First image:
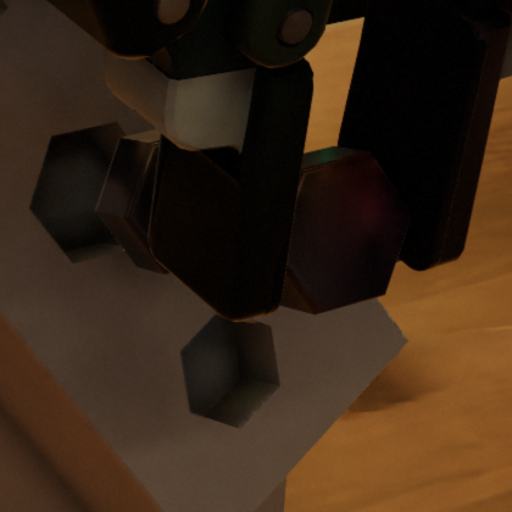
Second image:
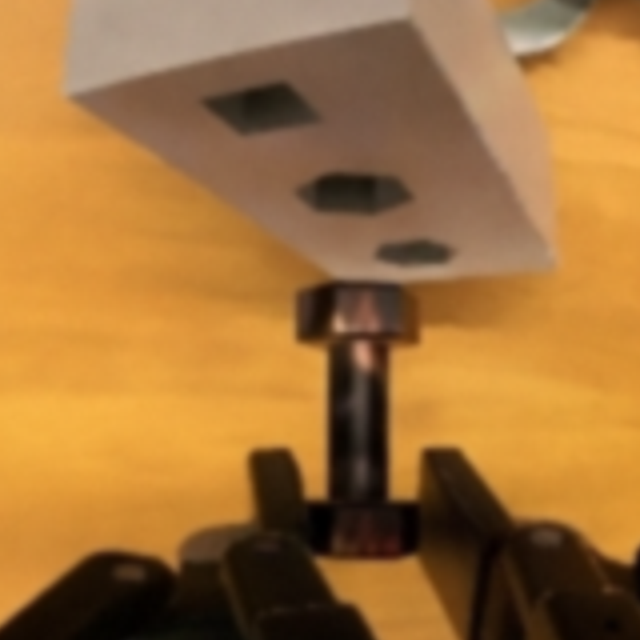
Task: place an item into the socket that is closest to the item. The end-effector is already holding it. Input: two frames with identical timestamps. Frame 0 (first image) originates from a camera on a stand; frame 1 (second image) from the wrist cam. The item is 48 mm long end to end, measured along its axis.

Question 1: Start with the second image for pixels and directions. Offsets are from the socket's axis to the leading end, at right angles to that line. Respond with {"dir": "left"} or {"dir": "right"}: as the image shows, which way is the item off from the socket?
{"dir": "right"}

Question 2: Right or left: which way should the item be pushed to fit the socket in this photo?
It should be pushed to the left.

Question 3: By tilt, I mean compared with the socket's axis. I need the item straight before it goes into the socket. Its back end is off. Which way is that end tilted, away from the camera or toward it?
Away from the camera.

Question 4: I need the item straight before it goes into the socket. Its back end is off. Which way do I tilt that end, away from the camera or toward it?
Toward the camera.
